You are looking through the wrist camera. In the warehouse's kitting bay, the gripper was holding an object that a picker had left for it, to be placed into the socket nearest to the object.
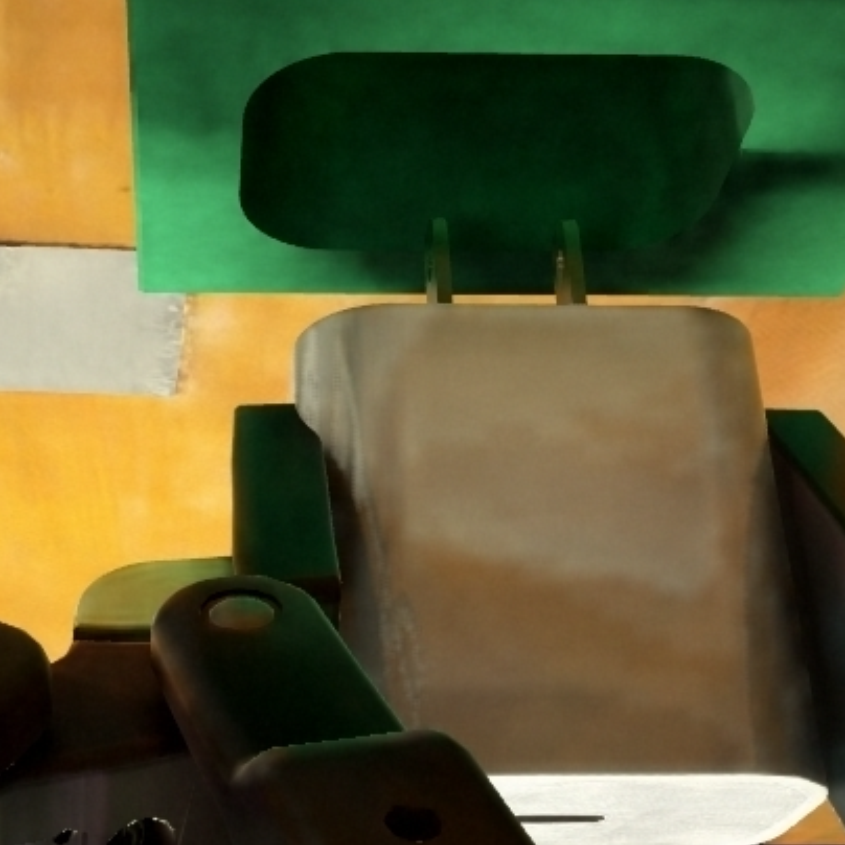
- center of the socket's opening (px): (487, 160)
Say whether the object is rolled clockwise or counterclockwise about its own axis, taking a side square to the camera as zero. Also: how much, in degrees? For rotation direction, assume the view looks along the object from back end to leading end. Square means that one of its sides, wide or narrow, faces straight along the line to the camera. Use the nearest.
12° clockwise
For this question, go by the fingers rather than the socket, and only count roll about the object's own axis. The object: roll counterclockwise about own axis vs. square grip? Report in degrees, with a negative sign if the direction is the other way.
0
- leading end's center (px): (498, 227)
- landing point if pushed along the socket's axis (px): (497, 219)
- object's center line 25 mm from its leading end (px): (520, 459)
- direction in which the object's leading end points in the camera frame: [-0.01, -0.88, 0.48]
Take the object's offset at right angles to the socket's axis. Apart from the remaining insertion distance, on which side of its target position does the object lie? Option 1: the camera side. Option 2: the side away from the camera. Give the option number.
2
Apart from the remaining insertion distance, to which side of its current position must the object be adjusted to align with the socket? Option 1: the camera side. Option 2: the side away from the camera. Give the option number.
1
